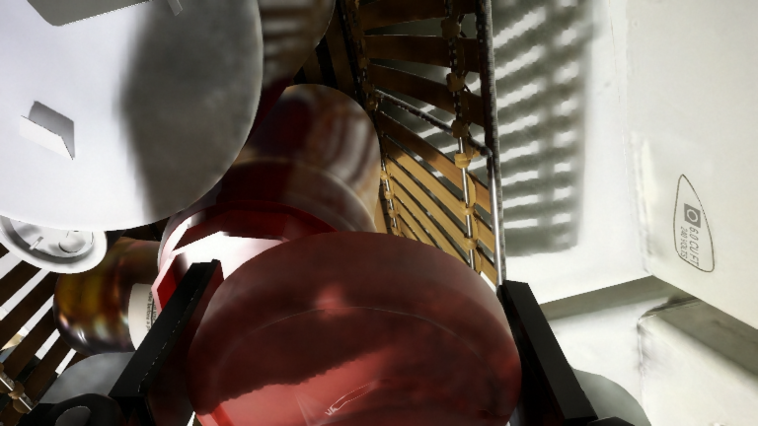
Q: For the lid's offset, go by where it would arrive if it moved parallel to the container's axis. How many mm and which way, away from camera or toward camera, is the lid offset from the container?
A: 21.3 mm toward the camera.
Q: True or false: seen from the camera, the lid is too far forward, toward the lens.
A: True
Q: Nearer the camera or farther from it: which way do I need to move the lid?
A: Farther from it.
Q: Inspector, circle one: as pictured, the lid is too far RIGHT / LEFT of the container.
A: Right
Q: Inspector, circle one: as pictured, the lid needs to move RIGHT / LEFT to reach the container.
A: Left
